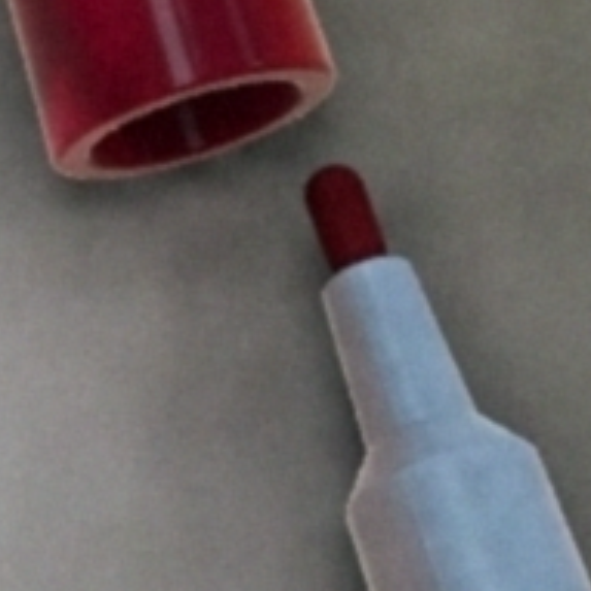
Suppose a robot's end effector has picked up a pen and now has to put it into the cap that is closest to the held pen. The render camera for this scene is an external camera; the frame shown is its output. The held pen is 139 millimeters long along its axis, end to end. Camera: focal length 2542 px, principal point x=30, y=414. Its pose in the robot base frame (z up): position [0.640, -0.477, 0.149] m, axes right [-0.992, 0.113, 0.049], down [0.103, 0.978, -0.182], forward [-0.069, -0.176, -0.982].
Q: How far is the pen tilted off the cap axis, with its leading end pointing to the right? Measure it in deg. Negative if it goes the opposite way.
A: -2

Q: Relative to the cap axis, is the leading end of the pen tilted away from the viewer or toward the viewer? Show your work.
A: If it were straight, the pen would be seen about 78° from end-on
It's seen about 67° from end-on
Its tail end leans 78 - 67 = 11° toward the viewer, so its leading end points away from the viewer
So: Away

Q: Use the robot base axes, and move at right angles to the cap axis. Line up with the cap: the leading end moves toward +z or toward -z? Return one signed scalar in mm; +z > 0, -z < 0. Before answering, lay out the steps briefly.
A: Move to the right ≈ -6.3 mm, along [-0.96, -0.16, 0.22]
Move away from the viewer ≈ -4.2 mm, along [-0.21, -0.04, -0.98]
z: -6.3 × 0.22 + -4.2 × -0.98 = 2.7 mm
So: 2.7

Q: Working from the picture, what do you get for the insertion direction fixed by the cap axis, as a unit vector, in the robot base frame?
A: [0.17, -0.99, 0.01]

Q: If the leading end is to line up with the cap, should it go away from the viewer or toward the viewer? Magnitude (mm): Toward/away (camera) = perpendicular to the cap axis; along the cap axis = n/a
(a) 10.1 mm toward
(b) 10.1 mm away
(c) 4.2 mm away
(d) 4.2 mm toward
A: d

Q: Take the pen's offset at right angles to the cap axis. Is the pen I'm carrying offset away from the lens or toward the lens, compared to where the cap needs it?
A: It's offset away from the lens.

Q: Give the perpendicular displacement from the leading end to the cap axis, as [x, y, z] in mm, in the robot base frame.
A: [7.0, 1.2, 2.7]

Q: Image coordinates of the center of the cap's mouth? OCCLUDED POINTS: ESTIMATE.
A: x=195, y=126

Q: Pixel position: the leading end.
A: x=325, y=169

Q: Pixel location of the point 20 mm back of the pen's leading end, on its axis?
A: x=440, y=484

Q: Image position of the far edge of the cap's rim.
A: x=205, y=150

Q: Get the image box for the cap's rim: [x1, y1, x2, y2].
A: [91, 83, 300, 166]

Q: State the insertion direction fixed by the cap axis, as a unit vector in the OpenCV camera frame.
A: [-0.28, -0.95, 0.16]

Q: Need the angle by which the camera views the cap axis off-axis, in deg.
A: 76°

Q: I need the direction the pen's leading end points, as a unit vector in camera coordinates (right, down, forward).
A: [-0.28, -0.90, 0.34]

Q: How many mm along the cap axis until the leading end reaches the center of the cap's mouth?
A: 3.8 mm

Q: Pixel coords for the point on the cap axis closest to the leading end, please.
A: x=214, y=188

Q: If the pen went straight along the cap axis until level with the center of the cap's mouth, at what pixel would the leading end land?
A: x=306, y=108
